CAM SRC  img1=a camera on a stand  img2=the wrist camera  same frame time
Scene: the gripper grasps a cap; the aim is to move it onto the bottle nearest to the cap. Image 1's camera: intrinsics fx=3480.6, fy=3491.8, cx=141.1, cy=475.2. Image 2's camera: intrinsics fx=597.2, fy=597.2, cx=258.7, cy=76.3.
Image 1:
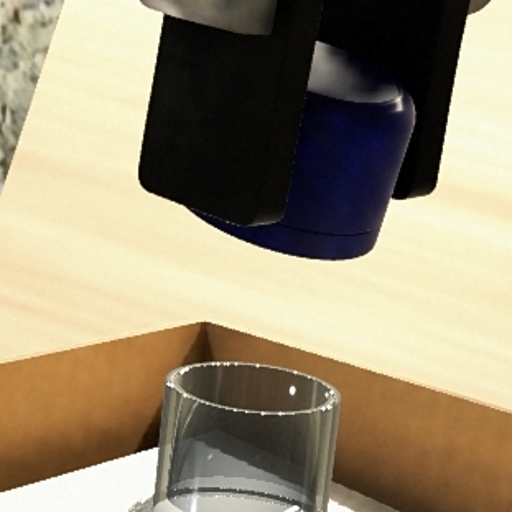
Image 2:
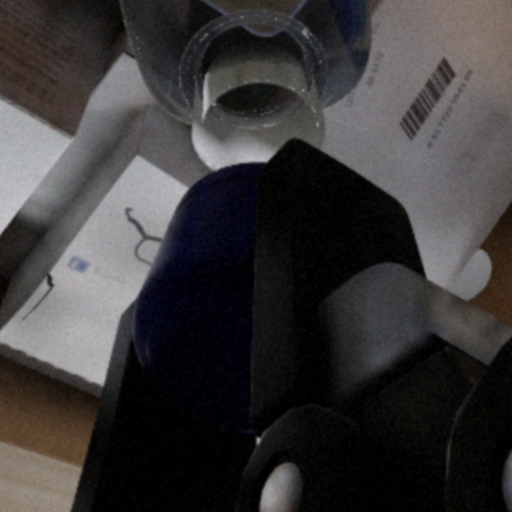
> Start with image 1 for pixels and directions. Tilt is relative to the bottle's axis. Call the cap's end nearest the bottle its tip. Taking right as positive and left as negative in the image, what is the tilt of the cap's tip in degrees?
-11°
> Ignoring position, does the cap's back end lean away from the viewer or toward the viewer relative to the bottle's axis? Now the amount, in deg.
toward, 7 deg
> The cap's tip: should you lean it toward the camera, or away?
toward
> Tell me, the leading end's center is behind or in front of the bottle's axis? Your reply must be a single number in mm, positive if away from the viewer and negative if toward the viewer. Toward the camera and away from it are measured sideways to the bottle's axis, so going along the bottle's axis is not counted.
4.0
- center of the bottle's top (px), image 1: [253, 388]
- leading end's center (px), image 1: [272, 211]
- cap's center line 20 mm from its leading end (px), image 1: [314, 82]
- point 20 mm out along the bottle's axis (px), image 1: [268, 252]
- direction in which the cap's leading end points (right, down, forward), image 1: [-0.28, 0.86, 0.42]
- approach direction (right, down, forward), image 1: [-0.10, 0.94, 0.31]
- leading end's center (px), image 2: [266, 246]
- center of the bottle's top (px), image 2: [258, 132]
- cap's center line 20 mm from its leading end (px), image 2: [245, 348]
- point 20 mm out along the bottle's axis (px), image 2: [264, 204]
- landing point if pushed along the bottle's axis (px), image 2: [259, 150]
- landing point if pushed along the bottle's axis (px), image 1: [253, 380]
